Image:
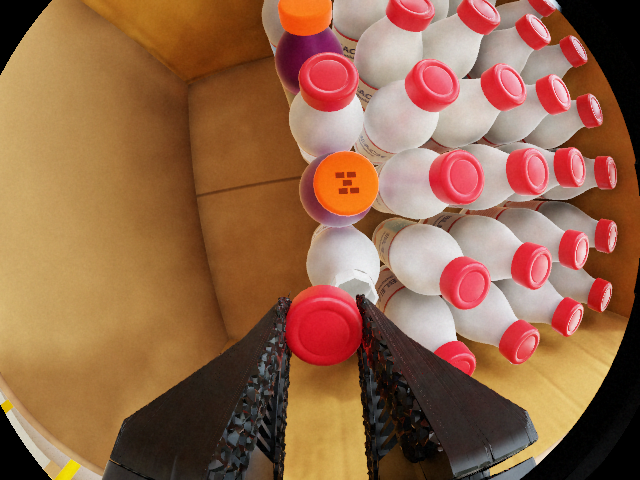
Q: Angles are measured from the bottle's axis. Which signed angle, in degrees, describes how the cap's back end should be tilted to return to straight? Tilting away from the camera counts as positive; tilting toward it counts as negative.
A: +6°
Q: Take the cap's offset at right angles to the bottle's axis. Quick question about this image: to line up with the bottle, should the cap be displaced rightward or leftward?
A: It should be displaced rightward.
